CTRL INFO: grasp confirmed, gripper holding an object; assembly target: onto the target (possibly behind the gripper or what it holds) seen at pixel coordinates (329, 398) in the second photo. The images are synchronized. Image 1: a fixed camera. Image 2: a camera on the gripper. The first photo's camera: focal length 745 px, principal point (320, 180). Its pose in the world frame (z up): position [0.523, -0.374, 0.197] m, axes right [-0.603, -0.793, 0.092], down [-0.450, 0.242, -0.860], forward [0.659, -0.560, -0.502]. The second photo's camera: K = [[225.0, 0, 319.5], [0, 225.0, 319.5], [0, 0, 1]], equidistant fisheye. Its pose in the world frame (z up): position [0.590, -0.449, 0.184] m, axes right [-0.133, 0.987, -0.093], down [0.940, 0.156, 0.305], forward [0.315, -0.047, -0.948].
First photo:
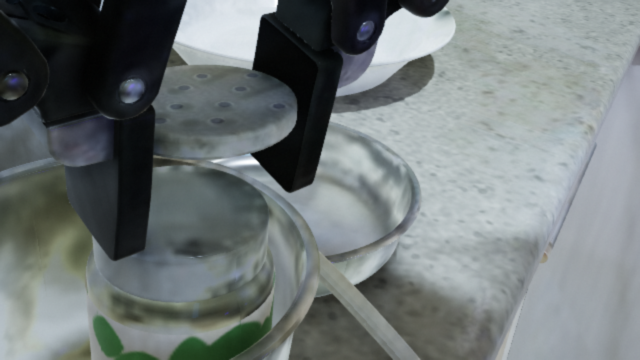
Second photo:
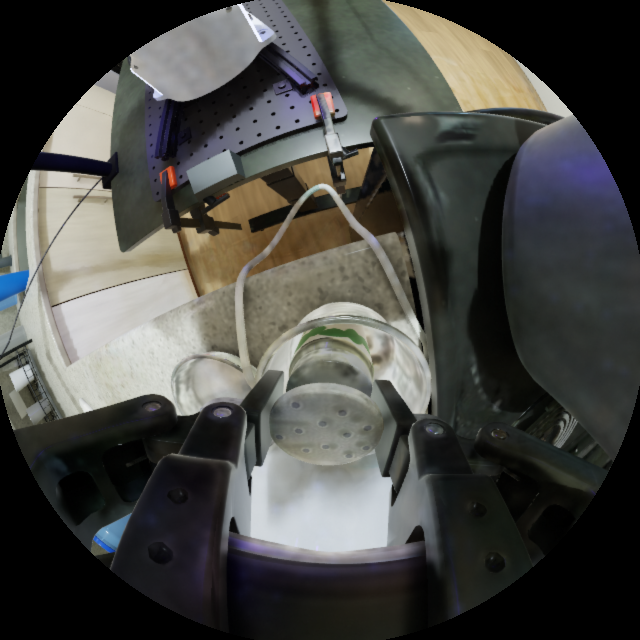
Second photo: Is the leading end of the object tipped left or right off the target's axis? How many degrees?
1° left
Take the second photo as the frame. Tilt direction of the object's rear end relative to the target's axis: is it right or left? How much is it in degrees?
1° right
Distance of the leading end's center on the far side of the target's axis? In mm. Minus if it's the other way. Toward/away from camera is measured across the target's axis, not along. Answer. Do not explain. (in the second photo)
-8.1
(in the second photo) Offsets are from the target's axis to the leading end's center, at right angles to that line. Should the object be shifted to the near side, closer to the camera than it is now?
No
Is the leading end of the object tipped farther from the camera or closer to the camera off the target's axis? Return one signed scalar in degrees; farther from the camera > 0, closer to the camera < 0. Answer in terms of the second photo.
-3
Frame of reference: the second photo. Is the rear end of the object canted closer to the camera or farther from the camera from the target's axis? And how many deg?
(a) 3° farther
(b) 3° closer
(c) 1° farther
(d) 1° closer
a
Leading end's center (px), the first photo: (203, 118)
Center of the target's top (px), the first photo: (182, 206)
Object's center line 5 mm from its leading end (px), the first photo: (203, 96)
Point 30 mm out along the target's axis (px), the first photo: (181, 87)
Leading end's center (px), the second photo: (325, 425)
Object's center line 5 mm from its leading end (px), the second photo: (325, 436)
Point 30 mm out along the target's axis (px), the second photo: (323, 448)
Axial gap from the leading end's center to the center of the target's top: 26.0 mm
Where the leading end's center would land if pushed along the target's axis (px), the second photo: (330, 384)
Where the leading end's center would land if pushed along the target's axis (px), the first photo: (202, 221)
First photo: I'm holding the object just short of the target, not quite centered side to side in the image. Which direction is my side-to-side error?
Rightward.
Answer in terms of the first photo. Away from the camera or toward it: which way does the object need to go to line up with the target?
away
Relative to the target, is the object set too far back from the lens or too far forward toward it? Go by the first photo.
Too far forward toward the lens, 6.6 mm.
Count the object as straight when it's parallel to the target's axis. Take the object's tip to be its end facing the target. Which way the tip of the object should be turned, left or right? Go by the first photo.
It should be turned to the left.
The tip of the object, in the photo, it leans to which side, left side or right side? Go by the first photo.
right
